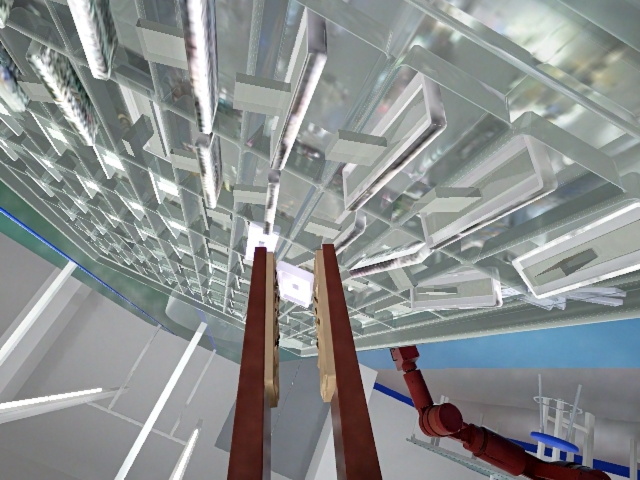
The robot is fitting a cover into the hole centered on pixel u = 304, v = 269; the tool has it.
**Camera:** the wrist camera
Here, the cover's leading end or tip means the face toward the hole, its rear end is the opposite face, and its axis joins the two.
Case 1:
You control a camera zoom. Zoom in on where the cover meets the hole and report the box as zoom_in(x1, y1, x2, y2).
zoom_in(200, 140, 420, 360)
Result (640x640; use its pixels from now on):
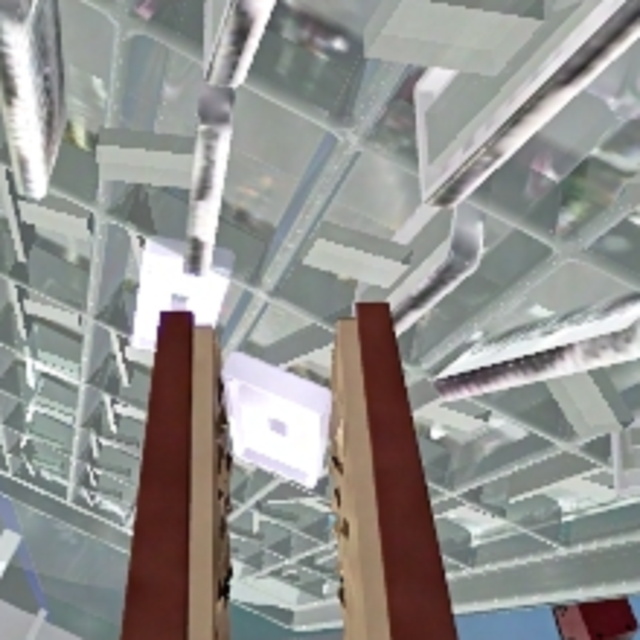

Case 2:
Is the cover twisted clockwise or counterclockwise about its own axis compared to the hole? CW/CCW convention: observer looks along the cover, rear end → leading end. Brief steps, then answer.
Across its leading end, its midline runs from (238, 396) to (328, 434)
Matched to the hole, that would run from (239, 394) to (326, 436)
So it's rolled about 12° counterclockwise
Final answer: counterclockwise

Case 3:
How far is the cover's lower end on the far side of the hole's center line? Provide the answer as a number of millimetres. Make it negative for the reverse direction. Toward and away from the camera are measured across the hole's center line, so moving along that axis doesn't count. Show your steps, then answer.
Leading end at (283, 415), hole at (303, 375)
Gap along the axis ≈ 14.2 mm
Pushed straight in, it lands at (327, 318)
Its miss has a component of 62.1 px to the near side
Scale that way ≈ 2.53 px/mm
Offset = 62.1 / 2.53 = 24.5 mm
Final answer: -24.5

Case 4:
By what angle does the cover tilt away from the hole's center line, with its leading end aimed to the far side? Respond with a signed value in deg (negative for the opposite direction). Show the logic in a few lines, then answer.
Leading end at (283, 415)
10 mm back along its center line: (248, 490)
If it were straight, that would be at (249, 489)
The difference has a component of 0.6 px to the far side
At about 1.79 px/mm, that's 0.6 / 1.79 = 0.3 mm
Its rear end leans asin(0.3 / 10) = 2° that way, so its leading end points to the near side
Final answer: -2

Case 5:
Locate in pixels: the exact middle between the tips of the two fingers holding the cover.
(277, 375)

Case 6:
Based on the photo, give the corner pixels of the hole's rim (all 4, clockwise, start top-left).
(266, 300), (409, 371), (331, 433), (218, 379)

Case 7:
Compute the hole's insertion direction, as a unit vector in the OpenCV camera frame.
[0.37, -0.83, 0.41]

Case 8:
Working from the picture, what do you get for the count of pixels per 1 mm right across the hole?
6.7

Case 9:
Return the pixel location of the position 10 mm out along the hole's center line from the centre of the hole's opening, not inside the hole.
(276, 434)

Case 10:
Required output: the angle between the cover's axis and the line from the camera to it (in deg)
75 degrees
